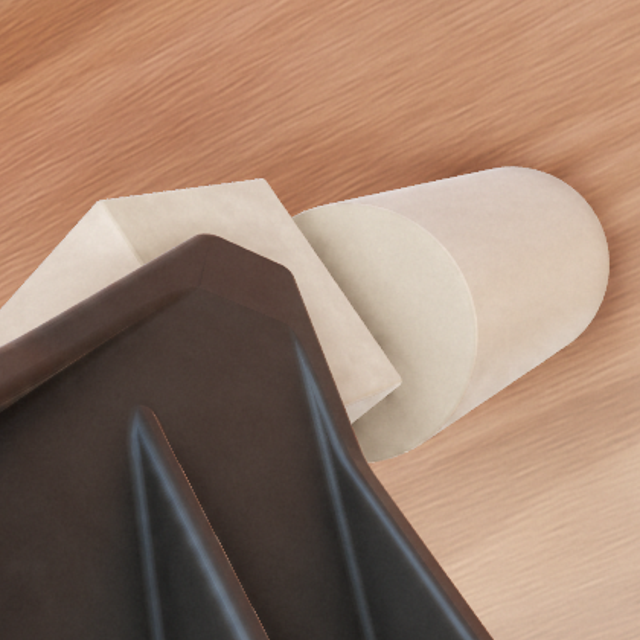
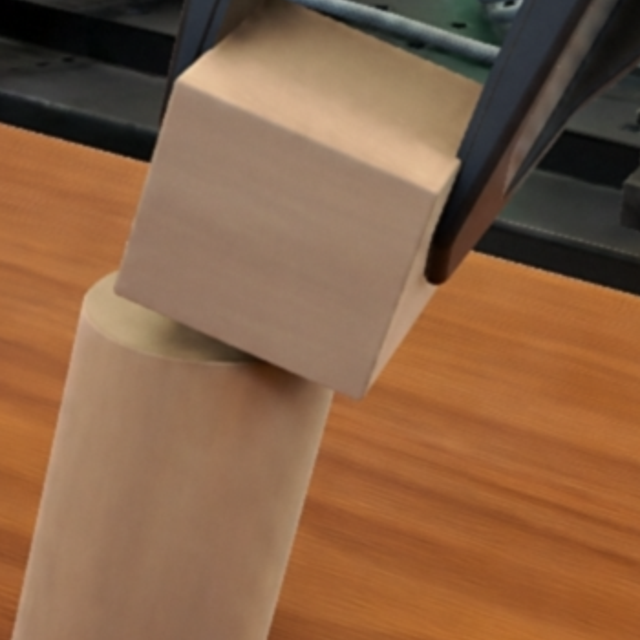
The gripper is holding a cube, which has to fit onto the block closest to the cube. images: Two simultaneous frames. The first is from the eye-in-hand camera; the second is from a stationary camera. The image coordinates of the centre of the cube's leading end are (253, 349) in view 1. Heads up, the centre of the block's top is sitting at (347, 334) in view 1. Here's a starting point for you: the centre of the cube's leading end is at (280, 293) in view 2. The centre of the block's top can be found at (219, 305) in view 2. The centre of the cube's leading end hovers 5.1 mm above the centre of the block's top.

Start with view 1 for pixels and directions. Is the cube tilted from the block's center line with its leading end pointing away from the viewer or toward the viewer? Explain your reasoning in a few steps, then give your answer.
Leading end at (253, 349)
10 mm back along its center line: (201, 366)
If it were straight, that would be at (221, 359)
The difference has a component of 22.3 px away from the viewer
At about 8.23 px/mm, that's 22.3 / 8.23 = 2.7 mm
Its rear end leans asin(2.7 / 10) = 16° that way, so its leading end points toward the viewer
So: Toward
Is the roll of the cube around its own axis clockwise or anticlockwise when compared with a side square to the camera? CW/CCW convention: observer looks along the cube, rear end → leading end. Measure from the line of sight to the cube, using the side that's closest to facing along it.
Anticlockwise
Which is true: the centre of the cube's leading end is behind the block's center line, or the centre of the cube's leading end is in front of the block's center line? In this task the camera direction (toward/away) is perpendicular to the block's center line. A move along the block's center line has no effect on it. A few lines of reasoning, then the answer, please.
View 1: leading end at (253, 349), block at (347, 334)
View 2: leading end at (280, 293), block at (219, 305)
Let g be the gap along the axis, d the offset away from view 1's camera, and s the offset downward in view 1
s ≈ -1.8 mm
In view 1 it looks 11.2 mm out along the axis: 0.3 g + 0.95 d + 0.02 s = 11.2
In view 2 it looks 1.6 mm out along the axis: 0.92 g - 0.25 d + 0.32 s = 1.6
Solving: g = 5.1 mm, d = 10.2 mm
So: Behind
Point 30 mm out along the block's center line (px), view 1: (260, 364)
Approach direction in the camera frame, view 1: [0.30, -0.09, 0.95]
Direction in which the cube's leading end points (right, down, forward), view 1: [0.53, -0.17, 0.83]
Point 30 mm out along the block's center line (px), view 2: (231, 63)
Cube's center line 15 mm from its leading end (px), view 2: (316, 185)
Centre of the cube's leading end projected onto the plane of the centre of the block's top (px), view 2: (277, 334)
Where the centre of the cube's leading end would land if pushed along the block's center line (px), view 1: (268, 345)
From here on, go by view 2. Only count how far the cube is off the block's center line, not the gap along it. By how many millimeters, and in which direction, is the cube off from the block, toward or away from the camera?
7.6 mm toward the camera
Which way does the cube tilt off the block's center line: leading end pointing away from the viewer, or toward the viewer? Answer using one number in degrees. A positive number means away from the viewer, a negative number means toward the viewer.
10
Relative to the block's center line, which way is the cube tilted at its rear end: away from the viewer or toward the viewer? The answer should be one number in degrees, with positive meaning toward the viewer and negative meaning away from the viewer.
10
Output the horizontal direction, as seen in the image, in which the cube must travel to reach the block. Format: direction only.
left
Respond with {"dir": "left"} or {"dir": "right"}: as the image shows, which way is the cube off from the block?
{"dir": "right"}
